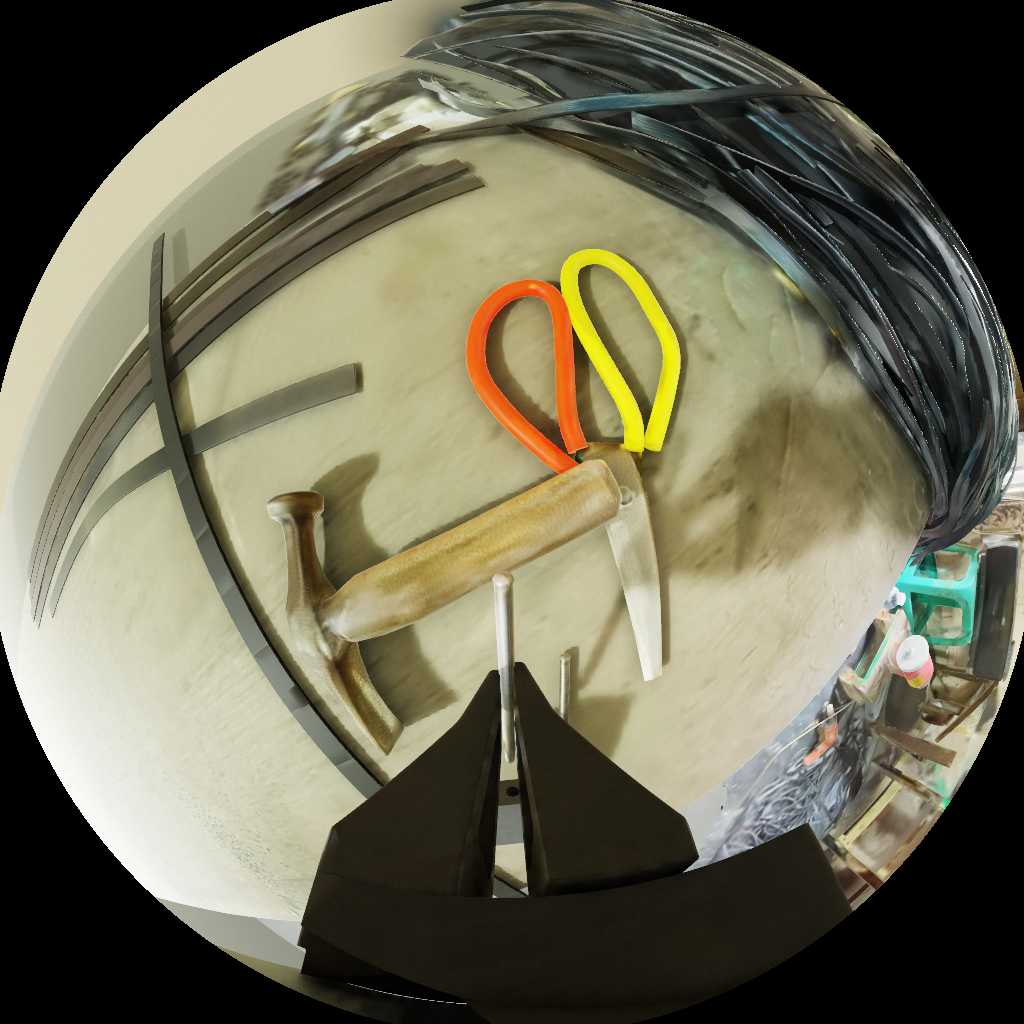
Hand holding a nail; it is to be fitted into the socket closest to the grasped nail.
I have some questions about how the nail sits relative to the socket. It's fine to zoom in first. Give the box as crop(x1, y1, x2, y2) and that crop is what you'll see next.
crop(430, 680, 560, 810)
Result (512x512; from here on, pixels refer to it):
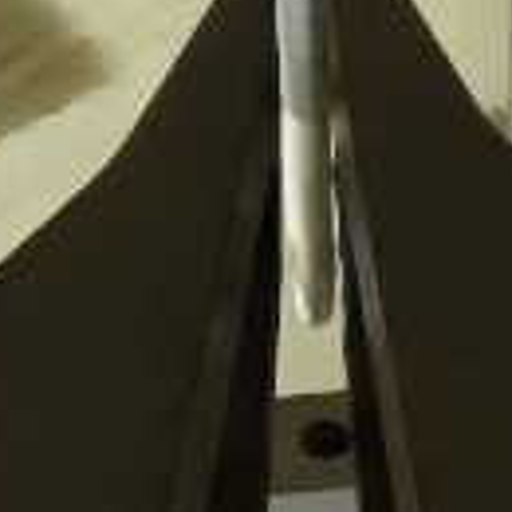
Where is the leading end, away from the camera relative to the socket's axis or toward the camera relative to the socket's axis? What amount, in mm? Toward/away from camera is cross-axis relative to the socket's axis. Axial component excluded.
Away, 9.6 mm
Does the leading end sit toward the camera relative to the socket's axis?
No
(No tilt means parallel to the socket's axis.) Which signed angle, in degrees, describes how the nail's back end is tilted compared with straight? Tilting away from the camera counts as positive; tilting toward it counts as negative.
-15°
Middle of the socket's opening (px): (325, 439)
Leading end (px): (316, 315)
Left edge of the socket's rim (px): (298, 439)
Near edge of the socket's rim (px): (325, 458)
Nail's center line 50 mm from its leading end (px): (304, 46)
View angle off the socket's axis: 36°
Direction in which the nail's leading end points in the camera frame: [0.02, 0.91, 0.42]
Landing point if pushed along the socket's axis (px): (318, 374)
